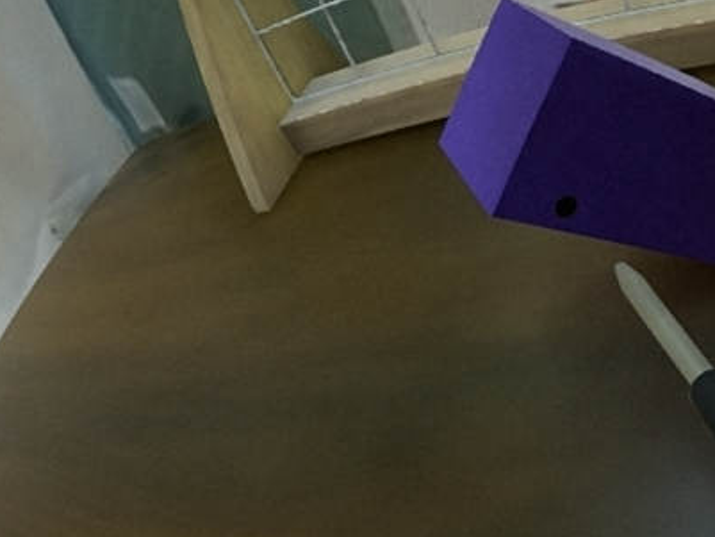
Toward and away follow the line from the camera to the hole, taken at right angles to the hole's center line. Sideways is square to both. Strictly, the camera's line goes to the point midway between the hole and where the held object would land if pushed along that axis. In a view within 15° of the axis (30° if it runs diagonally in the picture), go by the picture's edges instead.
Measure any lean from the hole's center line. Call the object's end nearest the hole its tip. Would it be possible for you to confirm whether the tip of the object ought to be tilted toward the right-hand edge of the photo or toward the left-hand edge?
It ought to be tilted toward the left-hand edge.
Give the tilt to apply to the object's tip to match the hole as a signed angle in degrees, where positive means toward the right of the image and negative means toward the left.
-4.5°
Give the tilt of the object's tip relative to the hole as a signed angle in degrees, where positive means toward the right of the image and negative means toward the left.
+4.5°
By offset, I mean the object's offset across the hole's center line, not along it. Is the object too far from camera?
No
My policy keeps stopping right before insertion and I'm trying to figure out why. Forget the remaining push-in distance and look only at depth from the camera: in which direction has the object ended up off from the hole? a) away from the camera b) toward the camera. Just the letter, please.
b
